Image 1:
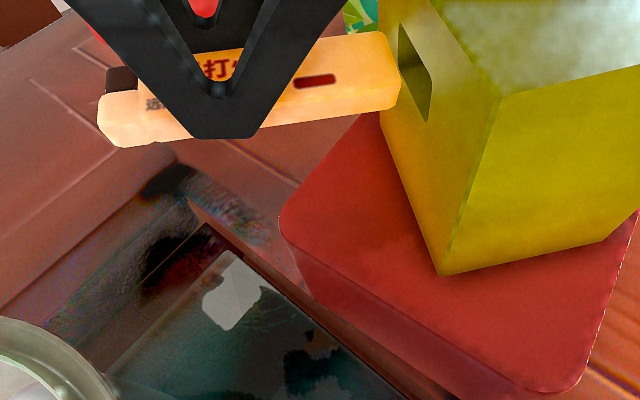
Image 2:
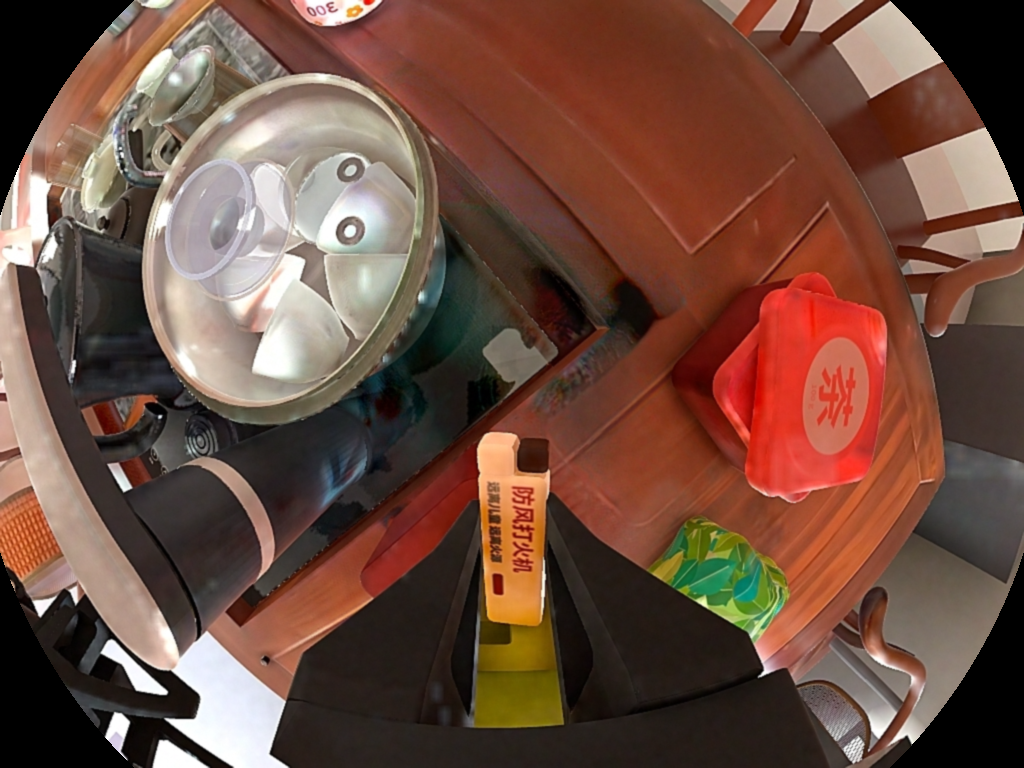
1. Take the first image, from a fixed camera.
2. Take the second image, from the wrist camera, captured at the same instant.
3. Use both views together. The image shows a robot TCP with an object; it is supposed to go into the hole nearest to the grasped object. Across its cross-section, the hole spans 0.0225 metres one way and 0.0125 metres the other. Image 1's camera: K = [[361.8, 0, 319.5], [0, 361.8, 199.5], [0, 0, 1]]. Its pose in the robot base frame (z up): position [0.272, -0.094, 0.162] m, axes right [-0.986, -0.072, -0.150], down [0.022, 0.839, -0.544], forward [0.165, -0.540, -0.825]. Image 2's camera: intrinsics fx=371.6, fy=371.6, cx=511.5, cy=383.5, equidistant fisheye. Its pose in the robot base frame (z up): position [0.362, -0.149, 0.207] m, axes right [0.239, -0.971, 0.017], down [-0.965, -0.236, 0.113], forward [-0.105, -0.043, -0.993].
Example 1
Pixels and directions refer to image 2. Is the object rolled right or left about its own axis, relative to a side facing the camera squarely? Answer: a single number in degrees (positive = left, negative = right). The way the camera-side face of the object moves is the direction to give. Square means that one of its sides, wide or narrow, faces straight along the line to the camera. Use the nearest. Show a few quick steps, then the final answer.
Across its leading end, its midline runs from (490, 613) to (541, 618)
Square to the camera, that would run from (490, 616) to (541, 615)
So it's rolled about 9° left
=> 9
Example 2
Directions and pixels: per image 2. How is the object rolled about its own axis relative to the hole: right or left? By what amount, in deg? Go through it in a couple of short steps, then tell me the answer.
Across its leading end, its midline runs from (490, 613) to (541, 618)
Matched to the hole, that would run from (490, 616) to (541, 615)
So it's rolled about 10° left
=> 10° left
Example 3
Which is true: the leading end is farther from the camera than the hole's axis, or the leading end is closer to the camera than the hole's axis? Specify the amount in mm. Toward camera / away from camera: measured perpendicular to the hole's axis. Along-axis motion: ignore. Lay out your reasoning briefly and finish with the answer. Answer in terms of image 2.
Image 2: leading end at (515, 616), hole at (479, 632)
Image 1: leading end at (391, 68), hole at (412, 72)
Let g be the gap along the axis, d the offset away from image 2's camera, and s the offset to the right in image 2
s ≈ 13.1 mm
In image 2 it looks 5.4 mm out along the axis: 0.71 g + 0.7 d - 0.05 s = 5.4
In image 1 it looks -2.1 mm across the axis (down is positive): 0.79 d - 0.61 s = -2.1
Solving: g = 1.2 mm, d = 7.5 mm
=> 7.5 mm farther
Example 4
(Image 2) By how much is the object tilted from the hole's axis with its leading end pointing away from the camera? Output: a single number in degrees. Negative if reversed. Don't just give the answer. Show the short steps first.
If it were straight, the object would be seen about 48° from end-on
It's seen about 40° from end-on
Its rear end leans 48 - 40 = 8° closer to the camera, so its leading end points farther from the camera
=> 8
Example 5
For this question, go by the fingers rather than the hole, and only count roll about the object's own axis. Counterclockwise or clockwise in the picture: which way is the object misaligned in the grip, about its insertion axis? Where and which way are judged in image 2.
clockwise
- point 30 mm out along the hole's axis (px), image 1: (283, 103)
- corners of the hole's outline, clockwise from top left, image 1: (398, 19), (433, 80), (427, 126), (397, 66)
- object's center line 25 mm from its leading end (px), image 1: (297, 81)
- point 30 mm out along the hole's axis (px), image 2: (475, 566)
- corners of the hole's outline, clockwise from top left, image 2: (450, 620), (511, 621), (512, 644), (446, 643)
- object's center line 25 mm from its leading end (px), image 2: (515, 568)
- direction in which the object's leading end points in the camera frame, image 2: [0.01, 0.97, 0.24]
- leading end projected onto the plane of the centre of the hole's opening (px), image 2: (515, 618)
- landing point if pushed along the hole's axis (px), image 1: (395, 67)
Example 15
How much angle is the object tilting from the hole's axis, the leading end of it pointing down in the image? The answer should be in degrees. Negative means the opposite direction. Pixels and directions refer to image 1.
5
